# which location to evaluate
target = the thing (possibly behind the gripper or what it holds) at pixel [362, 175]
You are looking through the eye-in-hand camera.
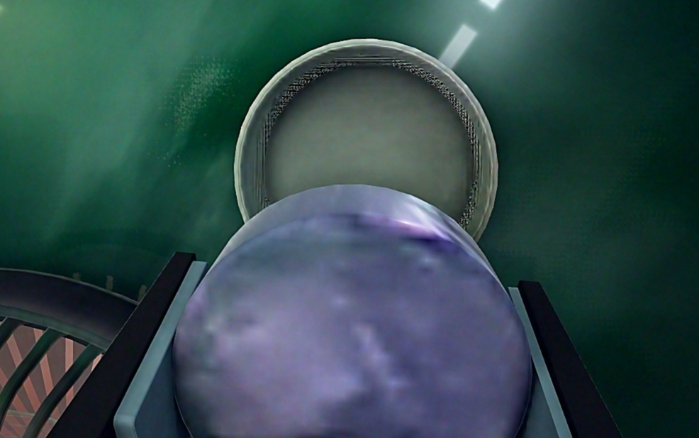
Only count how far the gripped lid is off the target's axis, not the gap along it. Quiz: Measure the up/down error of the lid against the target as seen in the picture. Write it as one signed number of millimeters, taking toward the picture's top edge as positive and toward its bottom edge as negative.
-31.1 mm
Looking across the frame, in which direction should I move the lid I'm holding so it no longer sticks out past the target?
To the right.
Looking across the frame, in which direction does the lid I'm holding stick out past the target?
To the left.
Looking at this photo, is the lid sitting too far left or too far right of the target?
It's sitting too far left.
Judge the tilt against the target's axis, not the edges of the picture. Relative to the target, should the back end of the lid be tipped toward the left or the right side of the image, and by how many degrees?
Toward the left side, 3.7 degrees
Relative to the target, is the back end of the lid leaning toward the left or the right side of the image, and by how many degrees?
Toward the right side, 3.7 degrees
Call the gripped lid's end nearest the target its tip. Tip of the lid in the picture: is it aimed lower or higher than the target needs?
higher
